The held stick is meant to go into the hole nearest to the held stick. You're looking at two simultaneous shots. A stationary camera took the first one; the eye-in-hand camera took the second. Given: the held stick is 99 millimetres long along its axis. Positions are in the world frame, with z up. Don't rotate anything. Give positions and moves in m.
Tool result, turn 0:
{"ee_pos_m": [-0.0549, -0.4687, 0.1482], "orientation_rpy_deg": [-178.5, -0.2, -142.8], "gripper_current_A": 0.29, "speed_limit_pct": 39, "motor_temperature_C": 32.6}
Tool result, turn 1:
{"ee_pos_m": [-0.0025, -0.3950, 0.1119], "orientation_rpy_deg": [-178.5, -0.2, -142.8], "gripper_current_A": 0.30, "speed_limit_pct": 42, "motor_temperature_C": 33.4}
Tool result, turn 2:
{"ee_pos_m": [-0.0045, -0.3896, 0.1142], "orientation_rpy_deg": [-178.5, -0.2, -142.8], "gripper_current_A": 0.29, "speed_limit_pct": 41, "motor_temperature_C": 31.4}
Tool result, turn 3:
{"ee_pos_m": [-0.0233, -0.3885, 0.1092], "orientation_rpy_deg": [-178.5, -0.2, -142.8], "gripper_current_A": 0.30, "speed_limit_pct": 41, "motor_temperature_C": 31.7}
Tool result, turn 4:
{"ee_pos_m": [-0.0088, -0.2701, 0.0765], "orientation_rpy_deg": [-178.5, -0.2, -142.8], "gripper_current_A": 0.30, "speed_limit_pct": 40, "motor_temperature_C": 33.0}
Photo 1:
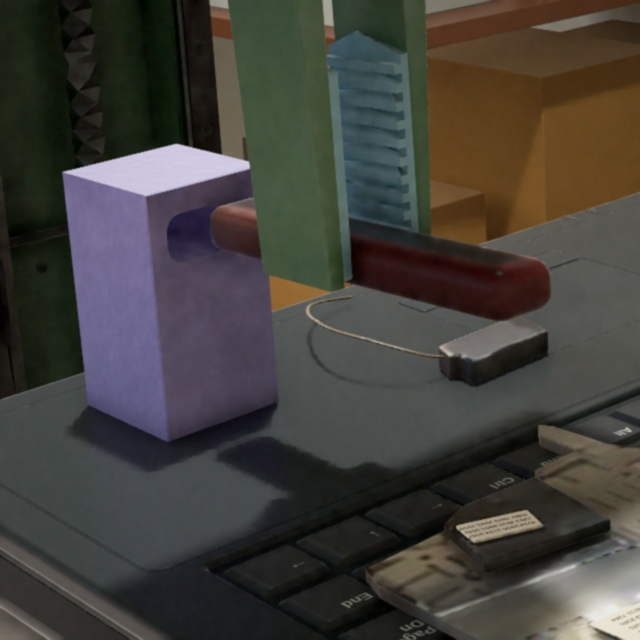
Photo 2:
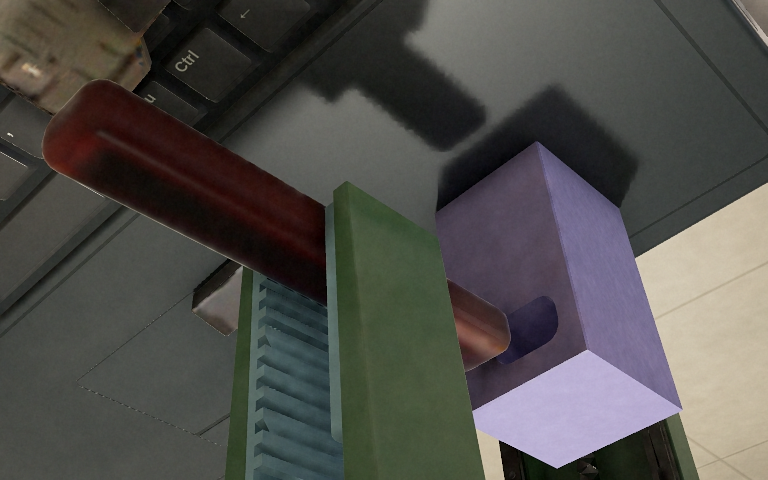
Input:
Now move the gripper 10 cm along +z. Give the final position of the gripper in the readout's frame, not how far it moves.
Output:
[-0.0088, -0.2701, 0.1765]
